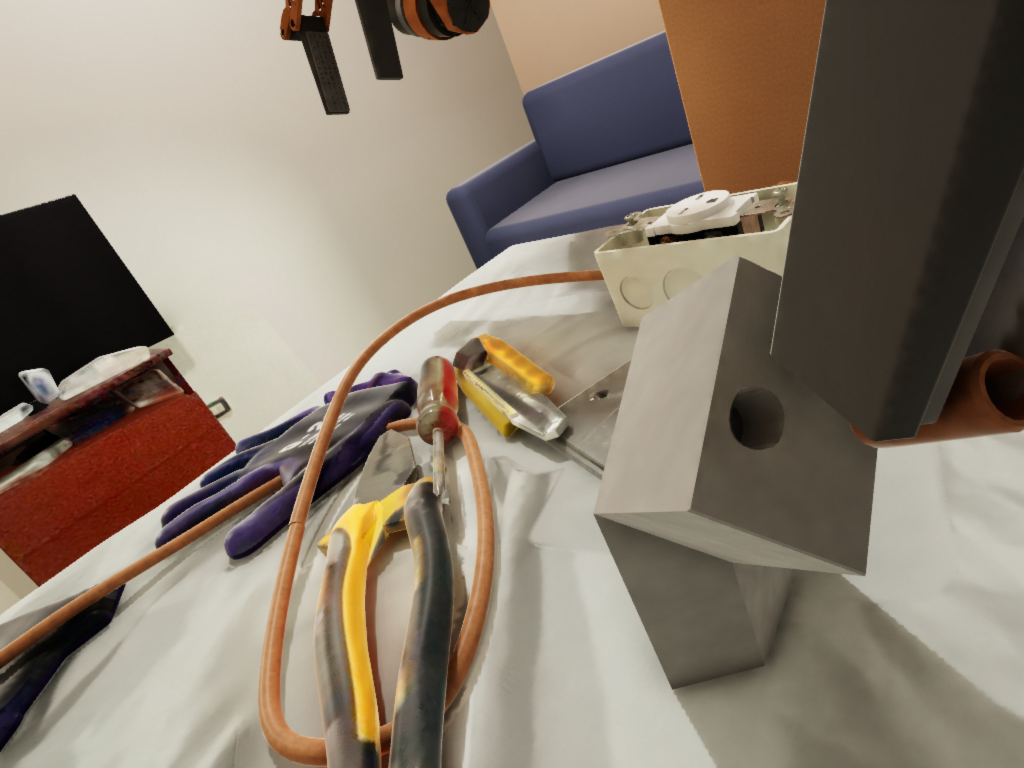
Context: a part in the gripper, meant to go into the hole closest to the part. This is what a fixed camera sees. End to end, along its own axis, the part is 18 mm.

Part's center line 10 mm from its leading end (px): [942, 401]
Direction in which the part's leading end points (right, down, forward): [-0.17, 0.21, 0.96]
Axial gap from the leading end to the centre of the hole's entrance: 22.0 mm
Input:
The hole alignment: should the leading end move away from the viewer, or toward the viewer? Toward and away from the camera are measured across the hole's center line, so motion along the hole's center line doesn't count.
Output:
Away
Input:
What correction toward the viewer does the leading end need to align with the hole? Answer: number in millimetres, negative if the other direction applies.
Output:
-1.5
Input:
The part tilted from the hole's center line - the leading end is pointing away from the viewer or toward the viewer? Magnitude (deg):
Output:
7 deg away
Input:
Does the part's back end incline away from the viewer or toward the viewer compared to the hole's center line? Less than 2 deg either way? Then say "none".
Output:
Toward
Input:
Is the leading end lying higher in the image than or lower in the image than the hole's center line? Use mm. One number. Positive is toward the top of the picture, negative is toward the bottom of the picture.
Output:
-3.3
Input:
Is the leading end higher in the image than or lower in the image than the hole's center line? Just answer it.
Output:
Lower
